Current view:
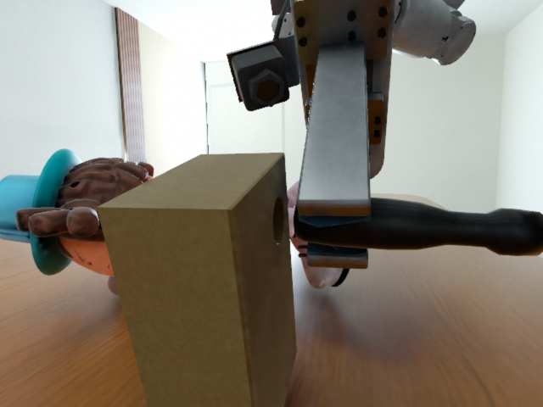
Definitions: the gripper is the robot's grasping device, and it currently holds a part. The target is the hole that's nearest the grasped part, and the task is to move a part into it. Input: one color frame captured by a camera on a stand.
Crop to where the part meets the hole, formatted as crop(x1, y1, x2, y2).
crop(250, 130, 500, 380)
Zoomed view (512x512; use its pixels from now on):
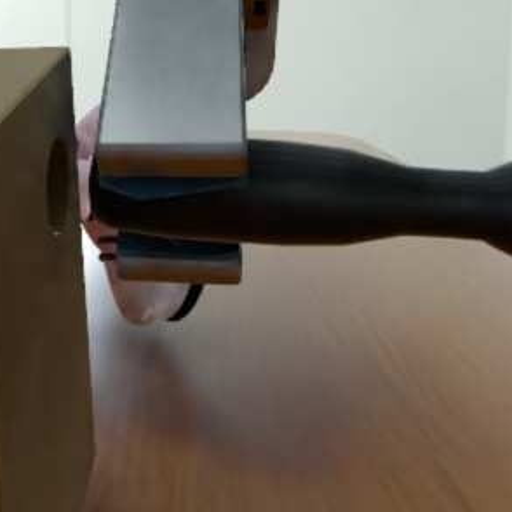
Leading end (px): [89, 180]
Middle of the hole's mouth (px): [58, 185]
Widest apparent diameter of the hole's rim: 99 px
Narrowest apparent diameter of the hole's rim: 23 px
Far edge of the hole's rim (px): [69, 185]
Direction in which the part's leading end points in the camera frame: [-0.96, -0.05, 0.27]
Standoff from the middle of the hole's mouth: 6 mm
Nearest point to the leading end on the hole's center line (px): [94, 186]
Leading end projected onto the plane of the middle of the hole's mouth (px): [52, 179]

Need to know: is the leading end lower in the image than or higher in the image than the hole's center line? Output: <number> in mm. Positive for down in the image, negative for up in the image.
-1

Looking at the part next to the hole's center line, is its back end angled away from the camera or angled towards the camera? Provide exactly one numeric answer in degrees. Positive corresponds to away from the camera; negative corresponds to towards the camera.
-1

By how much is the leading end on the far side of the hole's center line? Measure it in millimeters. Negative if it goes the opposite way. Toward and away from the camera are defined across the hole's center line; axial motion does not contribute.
-5

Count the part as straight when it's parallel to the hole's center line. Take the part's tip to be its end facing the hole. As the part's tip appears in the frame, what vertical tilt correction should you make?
Tip tilted down
